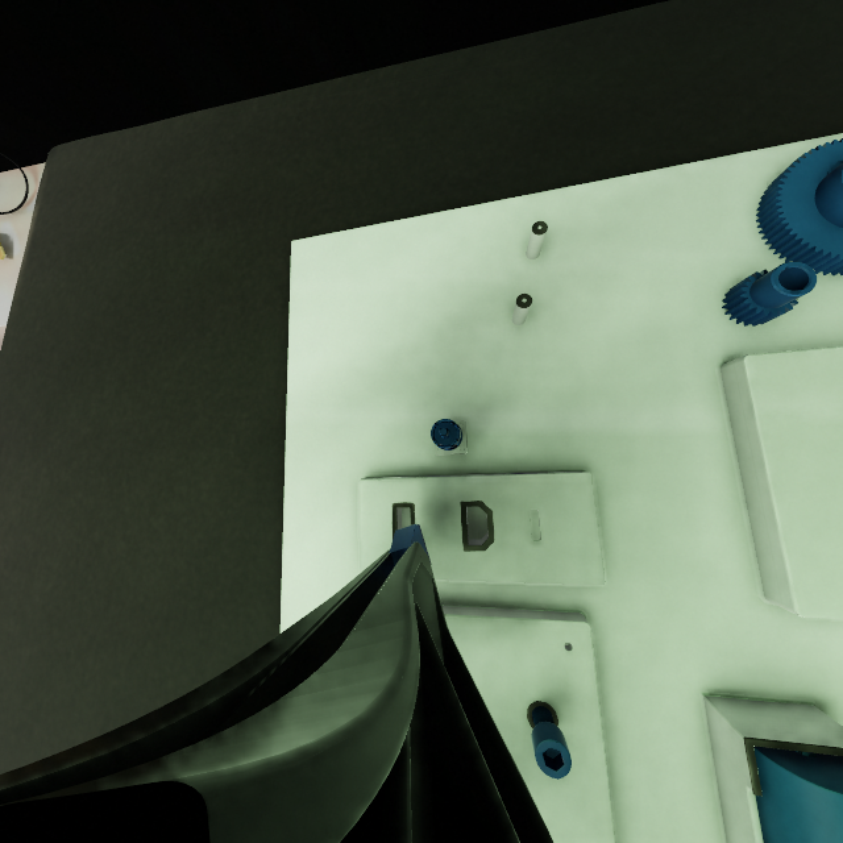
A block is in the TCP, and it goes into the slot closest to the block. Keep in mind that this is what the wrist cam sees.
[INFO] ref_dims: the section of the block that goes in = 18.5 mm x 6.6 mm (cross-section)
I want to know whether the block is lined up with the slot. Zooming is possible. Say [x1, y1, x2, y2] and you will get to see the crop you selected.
[380, 480, 520, 620]
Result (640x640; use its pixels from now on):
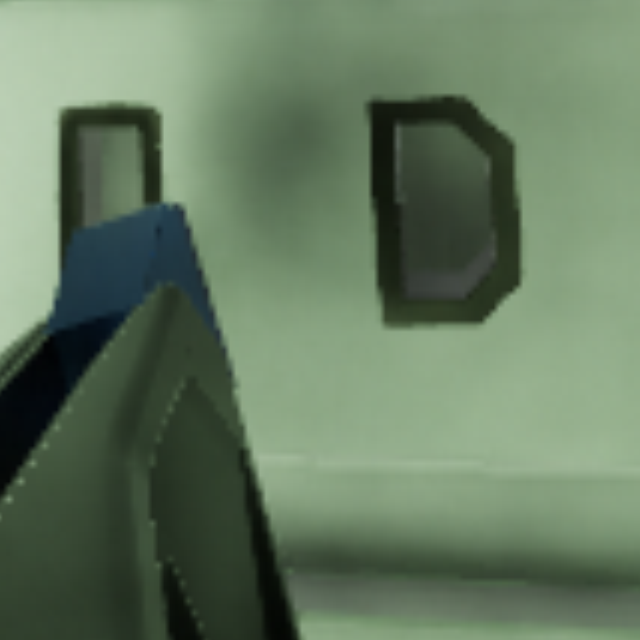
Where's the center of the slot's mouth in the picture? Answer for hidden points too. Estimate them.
(111, 216)
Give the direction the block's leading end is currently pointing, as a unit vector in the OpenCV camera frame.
[0.22, 0.17, 0.96]
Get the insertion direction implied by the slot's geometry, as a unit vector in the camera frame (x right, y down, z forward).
[0.19, 0.13, 0.97]
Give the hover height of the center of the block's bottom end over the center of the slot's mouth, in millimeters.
11.8 mm
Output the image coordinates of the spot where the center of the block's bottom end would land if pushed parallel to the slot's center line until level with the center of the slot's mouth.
(200, 271)
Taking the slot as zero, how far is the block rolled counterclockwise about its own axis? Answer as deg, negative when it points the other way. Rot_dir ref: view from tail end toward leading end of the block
+17
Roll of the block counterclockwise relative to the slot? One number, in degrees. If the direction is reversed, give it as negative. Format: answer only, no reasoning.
+17
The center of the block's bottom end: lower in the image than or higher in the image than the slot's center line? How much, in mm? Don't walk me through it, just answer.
Lower, 5.5 mm
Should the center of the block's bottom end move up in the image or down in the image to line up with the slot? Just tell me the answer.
Up
